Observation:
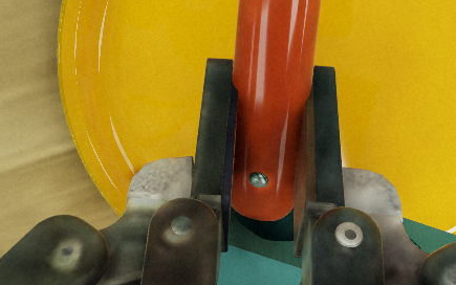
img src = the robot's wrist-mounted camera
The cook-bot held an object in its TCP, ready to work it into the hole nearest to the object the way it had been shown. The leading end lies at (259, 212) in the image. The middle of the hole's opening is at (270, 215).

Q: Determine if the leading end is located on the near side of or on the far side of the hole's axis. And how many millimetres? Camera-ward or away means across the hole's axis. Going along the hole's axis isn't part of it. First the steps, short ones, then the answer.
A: Leading end at (259, 212), hole at (270, 215)
Gap along the axis ≈ 0.4 mm
Pushed straight in, it lands at (259, 213)
Its miss has a component of 3.4 px to the near side
Scale that way ≈ 3.09 px/mm
Offset = 3.4 / 3.09 = 1.1 mm
Final answer: Near side, 1.1 mm
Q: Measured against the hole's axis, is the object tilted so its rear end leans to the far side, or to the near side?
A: Far side
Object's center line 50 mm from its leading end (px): (275, 36)
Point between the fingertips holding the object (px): (269, 90)
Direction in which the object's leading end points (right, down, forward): [-0.05, 0.77, 0.63]
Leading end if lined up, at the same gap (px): (271, 214)
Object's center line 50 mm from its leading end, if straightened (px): (323, 61)
